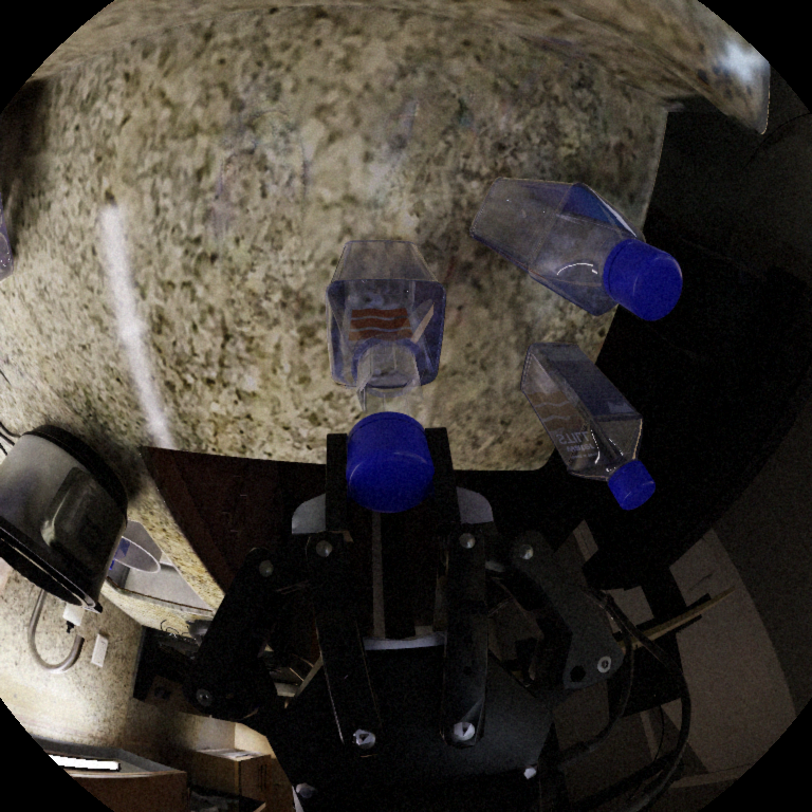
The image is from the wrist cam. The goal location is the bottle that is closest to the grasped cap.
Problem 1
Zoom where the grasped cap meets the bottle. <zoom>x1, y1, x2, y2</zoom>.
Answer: <zoom>320, 360, 500, 540</zoom>
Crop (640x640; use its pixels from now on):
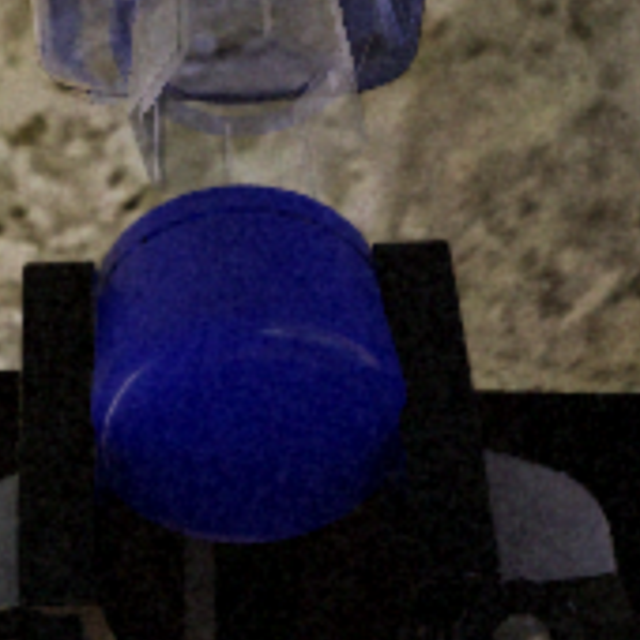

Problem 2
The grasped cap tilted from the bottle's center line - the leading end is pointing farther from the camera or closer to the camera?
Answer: farther

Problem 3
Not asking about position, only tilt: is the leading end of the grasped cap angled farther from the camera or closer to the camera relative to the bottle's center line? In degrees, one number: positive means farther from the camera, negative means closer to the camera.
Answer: 5

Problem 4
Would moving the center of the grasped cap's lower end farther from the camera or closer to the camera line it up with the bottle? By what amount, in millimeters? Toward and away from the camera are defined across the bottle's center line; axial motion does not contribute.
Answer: closer, 15.9 mm

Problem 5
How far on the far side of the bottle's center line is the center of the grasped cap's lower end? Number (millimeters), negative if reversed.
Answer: 15.9

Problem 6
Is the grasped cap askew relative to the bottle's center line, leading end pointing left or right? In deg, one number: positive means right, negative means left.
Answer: -1
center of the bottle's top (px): (249, 130)
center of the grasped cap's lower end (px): (238, 305)
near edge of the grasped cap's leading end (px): (227, 184)
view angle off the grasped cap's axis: 39 deg
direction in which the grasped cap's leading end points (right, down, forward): [-0.10, -0.53, 0.84]
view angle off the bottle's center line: 36 deg
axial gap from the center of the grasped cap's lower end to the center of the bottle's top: 10.4 mm
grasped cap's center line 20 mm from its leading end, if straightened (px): (249, 446)
